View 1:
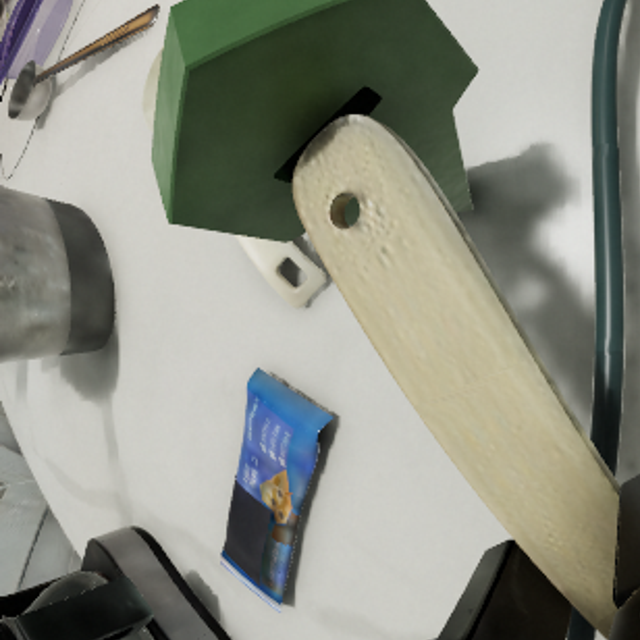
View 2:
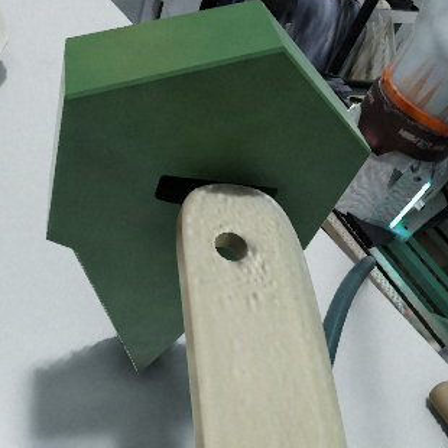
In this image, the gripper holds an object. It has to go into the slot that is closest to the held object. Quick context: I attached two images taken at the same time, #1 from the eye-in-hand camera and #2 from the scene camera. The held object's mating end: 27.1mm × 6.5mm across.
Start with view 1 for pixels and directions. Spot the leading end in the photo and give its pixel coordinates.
(325, 134)

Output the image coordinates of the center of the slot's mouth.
(327, 137)

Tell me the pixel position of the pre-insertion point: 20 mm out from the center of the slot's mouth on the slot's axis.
(366, 206)

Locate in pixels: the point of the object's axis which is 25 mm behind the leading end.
(381, 229)

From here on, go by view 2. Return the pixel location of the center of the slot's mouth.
(218, 195)

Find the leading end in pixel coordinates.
(231, 190)

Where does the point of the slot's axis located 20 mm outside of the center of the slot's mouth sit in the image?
(235, 260)

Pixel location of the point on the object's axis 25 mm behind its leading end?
(247, 283)

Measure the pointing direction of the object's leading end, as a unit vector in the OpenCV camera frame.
[-0.23, -0.81, 0.55]

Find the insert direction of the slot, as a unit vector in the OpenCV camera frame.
[-0.31, -0.74, 0.59]

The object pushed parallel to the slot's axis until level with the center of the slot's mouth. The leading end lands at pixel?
(229, 184)

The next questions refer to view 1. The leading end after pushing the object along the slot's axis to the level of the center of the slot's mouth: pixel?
(322, 128)

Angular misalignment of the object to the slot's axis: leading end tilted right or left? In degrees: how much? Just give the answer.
left, 0.3°

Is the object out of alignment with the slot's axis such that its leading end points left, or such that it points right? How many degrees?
left, 0.3°

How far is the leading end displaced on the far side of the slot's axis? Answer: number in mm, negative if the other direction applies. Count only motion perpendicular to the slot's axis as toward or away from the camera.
-4.1

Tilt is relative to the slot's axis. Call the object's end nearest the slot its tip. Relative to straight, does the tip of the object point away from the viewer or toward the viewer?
toward

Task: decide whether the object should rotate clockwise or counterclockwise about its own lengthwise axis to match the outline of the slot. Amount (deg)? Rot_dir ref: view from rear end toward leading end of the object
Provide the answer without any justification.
clockwise, 0.7°

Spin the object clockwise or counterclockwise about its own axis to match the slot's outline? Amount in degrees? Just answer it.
clockwise, 0.7°
